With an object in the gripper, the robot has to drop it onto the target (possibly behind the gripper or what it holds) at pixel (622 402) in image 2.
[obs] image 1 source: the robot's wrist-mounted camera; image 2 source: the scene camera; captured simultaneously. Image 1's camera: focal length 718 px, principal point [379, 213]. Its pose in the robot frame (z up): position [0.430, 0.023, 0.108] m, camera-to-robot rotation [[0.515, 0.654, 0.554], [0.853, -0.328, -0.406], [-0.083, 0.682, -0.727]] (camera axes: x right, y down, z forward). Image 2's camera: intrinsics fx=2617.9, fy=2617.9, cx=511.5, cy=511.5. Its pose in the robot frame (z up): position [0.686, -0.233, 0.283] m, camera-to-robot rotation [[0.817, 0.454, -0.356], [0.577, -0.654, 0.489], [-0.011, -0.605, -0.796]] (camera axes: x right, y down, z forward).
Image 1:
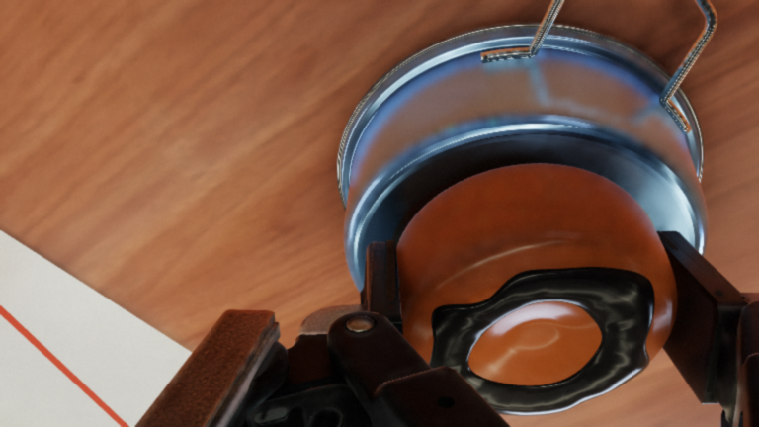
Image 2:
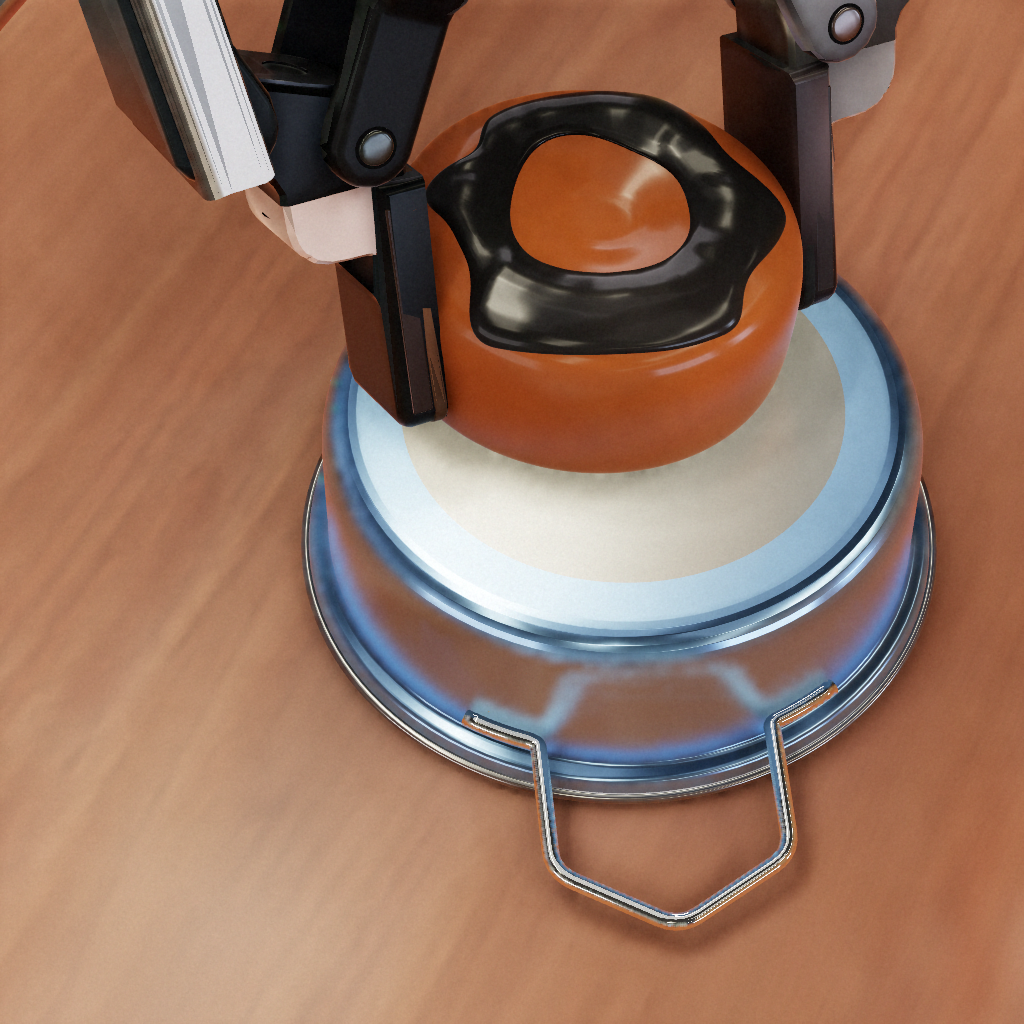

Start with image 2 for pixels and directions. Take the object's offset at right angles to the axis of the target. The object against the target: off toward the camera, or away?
away
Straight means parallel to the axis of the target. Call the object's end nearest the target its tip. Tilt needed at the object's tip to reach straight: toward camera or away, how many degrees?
Away, 3.6°
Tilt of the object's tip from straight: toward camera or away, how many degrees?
Toward, 3.6°
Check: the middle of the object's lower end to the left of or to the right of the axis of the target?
Left
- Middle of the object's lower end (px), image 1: [519, 258]
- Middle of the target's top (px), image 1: [520, 266]
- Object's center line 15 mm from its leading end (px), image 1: [530, 307]
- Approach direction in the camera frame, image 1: [0.08, -0.68, 0.73]
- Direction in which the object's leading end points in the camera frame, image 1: [-0.01, -0.67, 0.74]
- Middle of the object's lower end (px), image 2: [583, 332]
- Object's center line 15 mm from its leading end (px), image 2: [593, 258]
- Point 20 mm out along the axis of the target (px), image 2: [625, 312]
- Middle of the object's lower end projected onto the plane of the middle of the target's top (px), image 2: [583, 360]
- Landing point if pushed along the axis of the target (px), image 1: [517, 238]
